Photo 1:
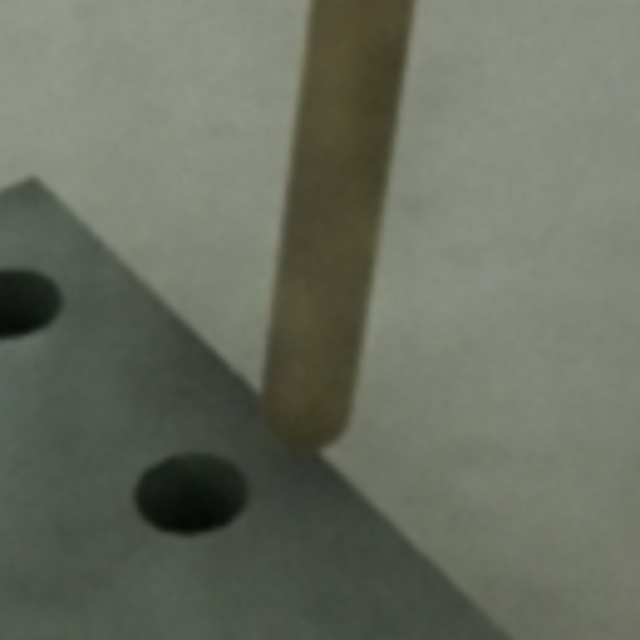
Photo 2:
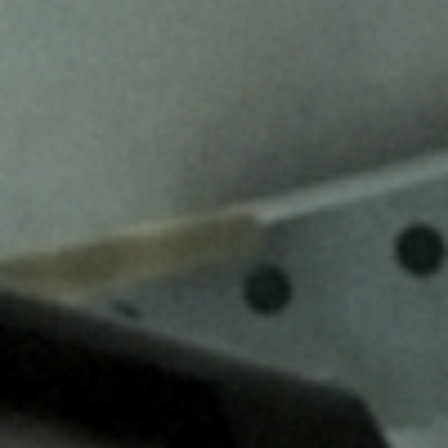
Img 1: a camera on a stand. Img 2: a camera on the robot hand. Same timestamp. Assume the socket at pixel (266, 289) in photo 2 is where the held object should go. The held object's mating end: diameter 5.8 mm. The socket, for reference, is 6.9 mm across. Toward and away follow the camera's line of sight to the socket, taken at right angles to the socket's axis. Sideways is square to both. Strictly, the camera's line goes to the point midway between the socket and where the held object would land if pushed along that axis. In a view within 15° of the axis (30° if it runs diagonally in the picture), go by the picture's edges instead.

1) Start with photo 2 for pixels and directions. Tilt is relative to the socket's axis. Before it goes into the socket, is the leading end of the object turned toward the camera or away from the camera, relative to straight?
away

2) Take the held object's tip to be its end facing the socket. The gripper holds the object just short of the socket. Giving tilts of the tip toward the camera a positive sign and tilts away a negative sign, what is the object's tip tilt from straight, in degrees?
-4.6°
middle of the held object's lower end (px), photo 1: [304, 428]
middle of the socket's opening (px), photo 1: [191, 493]
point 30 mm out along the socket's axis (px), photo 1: [174, 88]
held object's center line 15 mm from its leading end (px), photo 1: [330, 240]
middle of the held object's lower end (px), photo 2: [245, 229]
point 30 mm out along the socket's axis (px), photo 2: [175, 337]
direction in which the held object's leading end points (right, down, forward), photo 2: [0.41, 0.10, 0.91]
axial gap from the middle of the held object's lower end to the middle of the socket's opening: 0.6 mm
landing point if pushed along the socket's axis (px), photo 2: [247, 228]
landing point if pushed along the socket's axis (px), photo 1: [304, 435]
